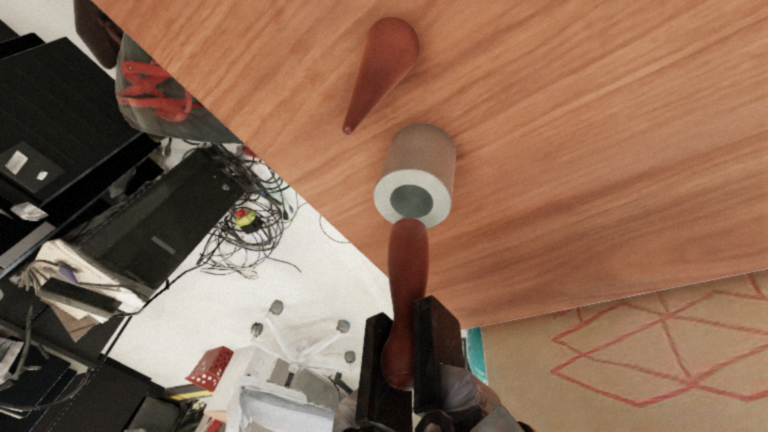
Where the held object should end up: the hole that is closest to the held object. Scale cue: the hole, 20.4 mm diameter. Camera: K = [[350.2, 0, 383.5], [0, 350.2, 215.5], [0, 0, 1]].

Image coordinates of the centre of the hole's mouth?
[411, 201]
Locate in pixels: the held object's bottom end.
[408, 231]
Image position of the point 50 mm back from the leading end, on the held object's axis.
[407, 325]
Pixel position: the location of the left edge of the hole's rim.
[390, 197]
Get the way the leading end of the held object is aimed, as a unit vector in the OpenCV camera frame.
[0.06, -0.66, 0.75]
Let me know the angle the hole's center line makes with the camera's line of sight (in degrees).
41°
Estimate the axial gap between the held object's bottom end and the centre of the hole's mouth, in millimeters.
8 mm
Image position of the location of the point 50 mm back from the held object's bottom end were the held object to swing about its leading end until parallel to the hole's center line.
[389, 326]
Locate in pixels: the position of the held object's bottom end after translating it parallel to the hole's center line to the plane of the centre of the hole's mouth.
[411, 220]
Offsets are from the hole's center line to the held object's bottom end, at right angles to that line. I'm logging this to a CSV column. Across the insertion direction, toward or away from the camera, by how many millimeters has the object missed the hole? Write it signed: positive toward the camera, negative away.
-12
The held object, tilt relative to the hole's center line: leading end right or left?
Left
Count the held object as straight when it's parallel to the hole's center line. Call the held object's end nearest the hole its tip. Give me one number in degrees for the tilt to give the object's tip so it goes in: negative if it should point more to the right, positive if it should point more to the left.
-8°
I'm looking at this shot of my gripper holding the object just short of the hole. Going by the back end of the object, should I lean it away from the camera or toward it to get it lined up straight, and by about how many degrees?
Away from the camera, 3°
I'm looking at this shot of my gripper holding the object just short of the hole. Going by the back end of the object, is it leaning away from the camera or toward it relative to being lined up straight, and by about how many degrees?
Toward the camera, 3°
